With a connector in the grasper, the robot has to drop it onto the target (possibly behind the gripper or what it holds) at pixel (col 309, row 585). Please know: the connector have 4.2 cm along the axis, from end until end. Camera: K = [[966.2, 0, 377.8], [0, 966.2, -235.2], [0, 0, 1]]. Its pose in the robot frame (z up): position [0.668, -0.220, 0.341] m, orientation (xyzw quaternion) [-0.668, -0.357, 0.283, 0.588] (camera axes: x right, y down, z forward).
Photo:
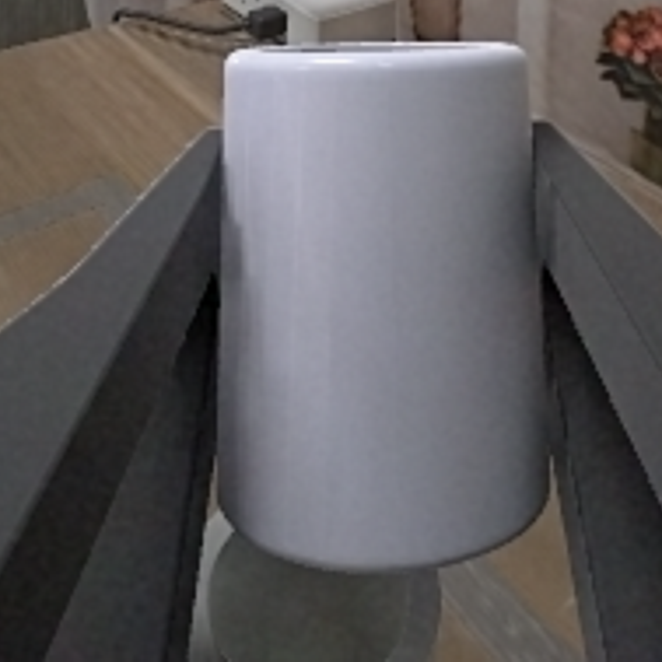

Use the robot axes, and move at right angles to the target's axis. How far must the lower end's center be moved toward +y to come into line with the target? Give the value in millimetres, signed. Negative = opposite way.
-7.3
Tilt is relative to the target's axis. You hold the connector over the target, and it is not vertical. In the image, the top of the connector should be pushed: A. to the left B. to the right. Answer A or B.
B
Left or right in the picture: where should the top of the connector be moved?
Right
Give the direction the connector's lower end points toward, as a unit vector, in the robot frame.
[0.35, -0.18, -0.92]
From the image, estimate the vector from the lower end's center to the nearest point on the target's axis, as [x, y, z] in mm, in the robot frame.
[-1.7, -7.3, 0.0]
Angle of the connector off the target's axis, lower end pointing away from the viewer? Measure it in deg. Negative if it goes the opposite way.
-23
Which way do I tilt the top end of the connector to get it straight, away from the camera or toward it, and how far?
Toward the camera, 23 degrees
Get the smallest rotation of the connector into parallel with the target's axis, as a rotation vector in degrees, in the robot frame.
[11, 21, 0]
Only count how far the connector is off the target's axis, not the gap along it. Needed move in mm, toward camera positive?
3.0 mm
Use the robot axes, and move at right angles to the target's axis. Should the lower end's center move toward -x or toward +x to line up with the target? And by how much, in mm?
1.7 mm -x
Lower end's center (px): (383, 485)
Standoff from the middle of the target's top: 8.5 mm
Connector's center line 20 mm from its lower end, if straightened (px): (392, 305)
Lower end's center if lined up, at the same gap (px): (312, 509)
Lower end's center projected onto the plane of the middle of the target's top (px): (379, 559)
